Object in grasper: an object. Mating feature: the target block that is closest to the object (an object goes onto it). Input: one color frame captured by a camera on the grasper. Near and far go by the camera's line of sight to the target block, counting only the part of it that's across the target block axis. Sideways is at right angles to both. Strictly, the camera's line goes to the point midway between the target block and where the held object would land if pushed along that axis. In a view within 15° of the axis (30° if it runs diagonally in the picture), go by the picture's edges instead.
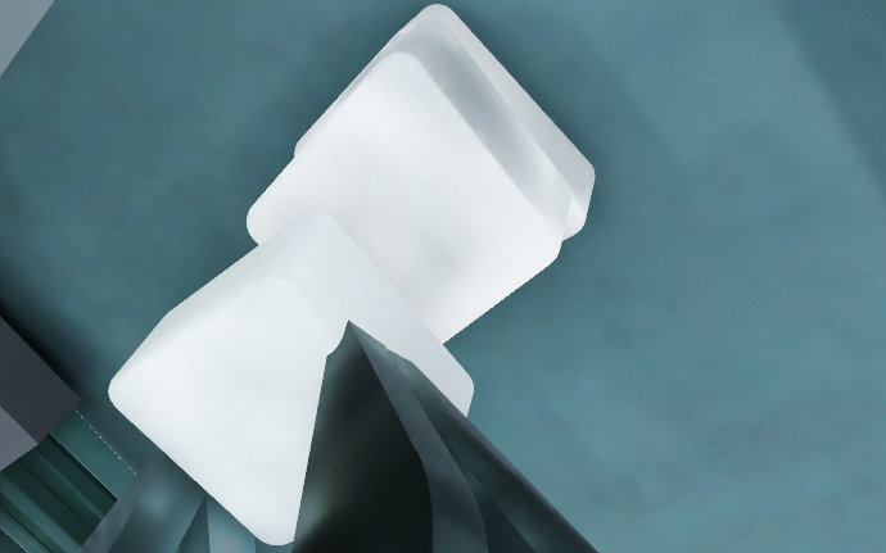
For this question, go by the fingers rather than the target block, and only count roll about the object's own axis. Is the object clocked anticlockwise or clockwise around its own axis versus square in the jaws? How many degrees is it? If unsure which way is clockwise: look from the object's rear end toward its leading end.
0.5° clockwise
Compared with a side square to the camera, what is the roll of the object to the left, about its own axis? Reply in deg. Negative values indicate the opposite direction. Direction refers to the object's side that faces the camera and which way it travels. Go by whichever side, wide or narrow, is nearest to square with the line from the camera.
-23.9
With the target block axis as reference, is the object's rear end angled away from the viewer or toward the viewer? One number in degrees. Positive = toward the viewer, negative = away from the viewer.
-1.5
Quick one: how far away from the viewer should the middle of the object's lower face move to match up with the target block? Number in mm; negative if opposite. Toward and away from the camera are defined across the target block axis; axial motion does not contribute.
-23
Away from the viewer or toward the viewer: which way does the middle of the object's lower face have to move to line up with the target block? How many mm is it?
23 mm toward
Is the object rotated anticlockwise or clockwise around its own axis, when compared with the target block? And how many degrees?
6.3° clockwise
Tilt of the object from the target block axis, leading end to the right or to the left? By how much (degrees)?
2.5° left
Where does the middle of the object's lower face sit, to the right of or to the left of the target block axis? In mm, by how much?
1 mm left
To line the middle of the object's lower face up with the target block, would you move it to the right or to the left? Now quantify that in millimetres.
1 mm right
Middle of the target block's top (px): (394, 234)
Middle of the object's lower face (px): (315, 354)
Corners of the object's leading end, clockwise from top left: (157, 320), (318, 195), (484, 389), (313, 478)
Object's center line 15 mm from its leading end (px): (286, 407)
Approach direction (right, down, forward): [0.29, -0.55, 0.78]
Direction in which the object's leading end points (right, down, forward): [0.27, -0.59, 0.76]
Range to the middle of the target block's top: 14.4 cm
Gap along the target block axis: 7 mm
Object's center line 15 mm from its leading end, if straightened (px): (283, 404)
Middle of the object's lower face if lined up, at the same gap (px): (382, 253)
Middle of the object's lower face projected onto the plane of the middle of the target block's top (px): (328, 333)
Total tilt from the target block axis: 2.9°
